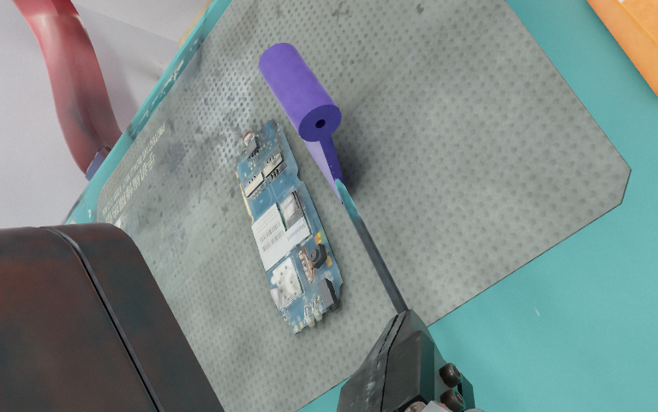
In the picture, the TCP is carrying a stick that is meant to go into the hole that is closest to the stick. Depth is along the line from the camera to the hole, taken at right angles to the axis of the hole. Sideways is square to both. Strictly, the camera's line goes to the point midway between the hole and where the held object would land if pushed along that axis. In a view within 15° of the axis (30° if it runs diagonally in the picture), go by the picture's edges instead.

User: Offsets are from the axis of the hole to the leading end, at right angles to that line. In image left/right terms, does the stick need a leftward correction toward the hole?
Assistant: No
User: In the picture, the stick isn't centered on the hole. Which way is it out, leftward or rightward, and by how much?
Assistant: Leftward, 6.8 mm
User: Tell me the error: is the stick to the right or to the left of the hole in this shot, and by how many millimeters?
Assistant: To the left, 6.8 millimeters
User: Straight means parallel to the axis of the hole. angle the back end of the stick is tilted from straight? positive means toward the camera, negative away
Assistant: +4°
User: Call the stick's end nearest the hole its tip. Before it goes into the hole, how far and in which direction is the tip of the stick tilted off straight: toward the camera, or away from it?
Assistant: 4° away from the camera
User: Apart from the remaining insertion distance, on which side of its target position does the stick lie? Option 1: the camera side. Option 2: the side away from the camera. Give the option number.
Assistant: 2
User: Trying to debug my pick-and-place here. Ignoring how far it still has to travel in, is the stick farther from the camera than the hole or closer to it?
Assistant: Farther
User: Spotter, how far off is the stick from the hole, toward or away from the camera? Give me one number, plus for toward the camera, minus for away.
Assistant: -1.5 mm
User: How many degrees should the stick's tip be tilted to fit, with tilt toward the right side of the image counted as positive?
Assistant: -4°
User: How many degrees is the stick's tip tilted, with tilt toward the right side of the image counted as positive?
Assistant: 4°
